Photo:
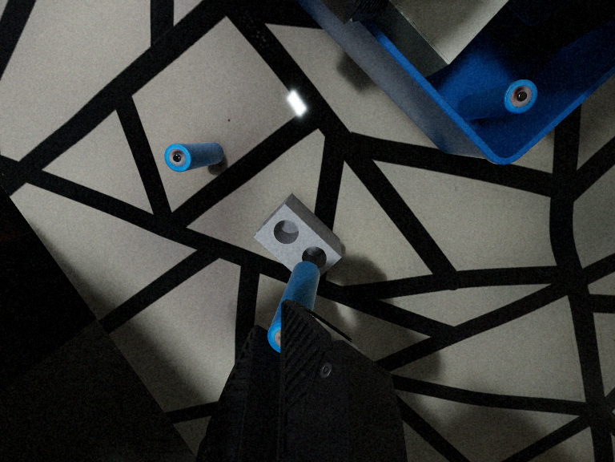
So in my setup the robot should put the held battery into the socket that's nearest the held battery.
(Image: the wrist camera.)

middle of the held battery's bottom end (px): (306, 273)
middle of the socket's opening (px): (314, 258)
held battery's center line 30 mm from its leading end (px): (299, 297)
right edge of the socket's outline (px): (326, 259)
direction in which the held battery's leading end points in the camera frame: [0.13, -0.33, 0.94]
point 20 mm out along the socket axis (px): (312, 268)
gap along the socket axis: 36.1 mm
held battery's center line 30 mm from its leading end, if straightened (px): (302, 295)
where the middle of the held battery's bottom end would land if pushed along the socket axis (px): (309, 253)

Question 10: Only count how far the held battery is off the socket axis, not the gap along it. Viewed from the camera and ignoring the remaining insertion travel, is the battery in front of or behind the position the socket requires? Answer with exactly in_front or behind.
in_front

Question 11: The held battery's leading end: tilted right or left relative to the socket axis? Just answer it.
right

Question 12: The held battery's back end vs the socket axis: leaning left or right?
left
